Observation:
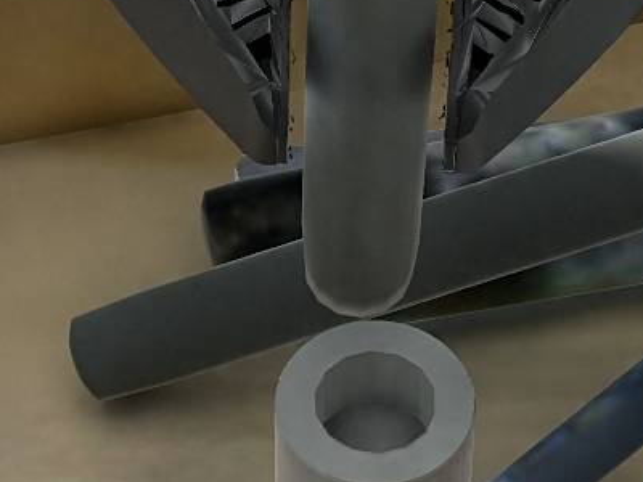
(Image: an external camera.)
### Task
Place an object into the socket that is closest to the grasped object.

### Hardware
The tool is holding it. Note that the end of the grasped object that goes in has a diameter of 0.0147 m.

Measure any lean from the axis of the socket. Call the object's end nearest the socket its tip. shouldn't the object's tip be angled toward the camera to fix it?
yes

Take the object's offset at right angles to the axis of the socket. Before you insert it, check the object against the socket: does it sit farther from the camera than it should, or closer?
Farther

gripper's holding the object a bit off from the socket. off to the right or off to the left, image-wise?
to the left

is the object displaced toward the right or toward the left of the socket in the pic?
toward the left

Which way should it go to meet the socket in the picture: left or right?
Right
